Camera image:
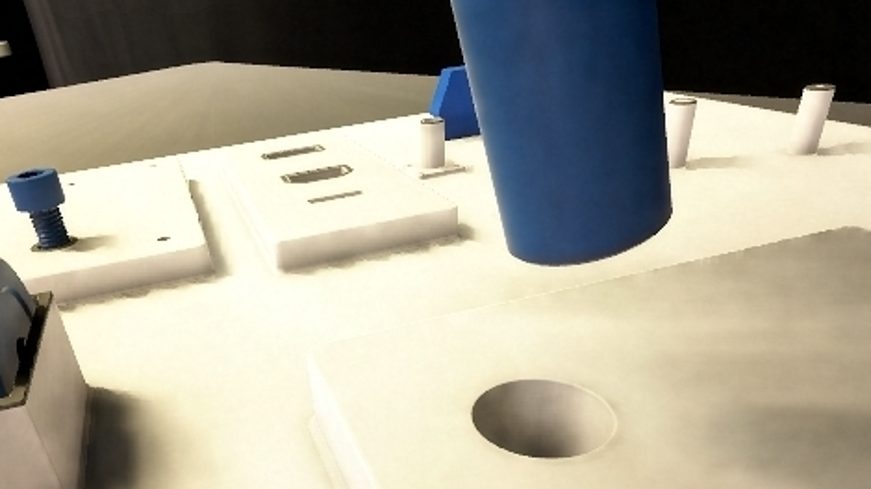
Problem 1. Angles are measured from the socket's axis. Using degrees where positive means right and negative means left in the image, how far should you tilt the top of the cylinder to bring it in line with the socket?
14°
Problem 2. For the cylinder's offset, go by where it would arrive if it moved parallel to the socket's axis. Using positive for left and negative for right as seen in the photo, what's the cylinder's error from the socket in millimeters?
-2.7 mm
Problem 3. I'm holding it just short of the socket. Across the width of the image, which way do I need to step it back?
To the left.
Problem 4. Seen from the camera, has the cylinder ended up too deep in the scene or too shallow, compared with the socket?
Too deep
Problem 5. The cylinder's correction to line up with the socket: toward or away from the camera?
Toward
